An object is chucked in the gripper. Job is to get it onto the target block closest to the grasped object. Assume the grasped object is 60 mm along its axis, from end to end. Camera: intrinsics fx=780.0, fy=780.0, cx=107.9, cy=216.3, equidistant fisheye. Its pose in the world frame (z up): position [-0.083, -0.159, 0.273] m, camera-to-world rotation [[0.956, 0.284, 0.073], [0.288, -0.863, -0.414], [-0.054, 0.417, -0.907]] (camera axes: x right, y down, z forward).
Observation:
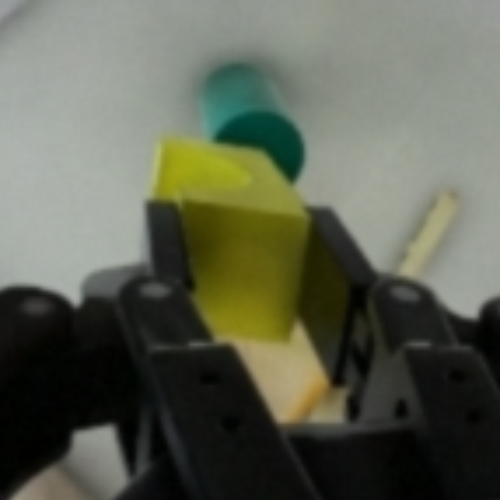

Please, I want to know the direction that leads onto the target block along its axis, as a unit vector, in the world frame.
[0.00, 0.00, -1.00]
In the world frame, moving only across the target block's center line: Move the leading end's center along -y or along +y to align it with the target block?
+y
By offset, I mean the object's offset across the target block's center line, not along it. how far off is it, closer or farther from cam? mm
farther, 1.9 mm
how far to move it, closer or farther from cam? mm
closer, 1.9 mm
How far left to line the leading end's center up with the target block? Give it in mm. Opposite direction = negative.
-17.5
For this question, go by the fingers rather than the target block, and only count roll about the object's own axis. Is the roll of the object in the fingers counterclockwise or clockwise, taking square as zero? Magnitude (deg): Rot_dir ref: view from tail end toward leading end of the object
6.1° clockwise
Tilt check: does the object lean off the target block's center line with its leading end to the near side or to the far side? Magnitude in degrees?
5.0° to the far side
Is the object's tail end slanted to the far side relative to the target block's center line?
no
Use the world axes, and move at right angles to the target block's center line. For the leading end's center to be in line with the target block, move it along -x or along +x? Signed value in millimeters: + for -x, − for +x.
-13.6
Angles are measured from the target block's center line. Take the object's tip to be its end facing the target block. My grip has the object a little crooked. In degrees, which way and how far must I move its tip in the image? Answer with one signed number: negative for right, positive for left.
-5.1°
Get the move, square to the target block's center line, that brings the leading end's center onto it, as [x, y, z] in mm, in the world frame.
[13.6, 11.1, 0.0]
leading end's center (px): (203, 192)
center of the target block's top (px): (257, 157)
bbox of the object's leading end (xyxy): [143, 133, 263, 247]
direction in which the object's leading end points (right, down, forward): [-0.01, -0.32, 0.95]
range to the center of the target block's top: 22.8 cm
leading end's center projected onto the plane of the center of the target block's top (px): (201, 177)
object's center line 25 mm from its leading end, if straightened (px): (208, 231)
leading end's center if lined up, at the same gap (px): (262, 171)
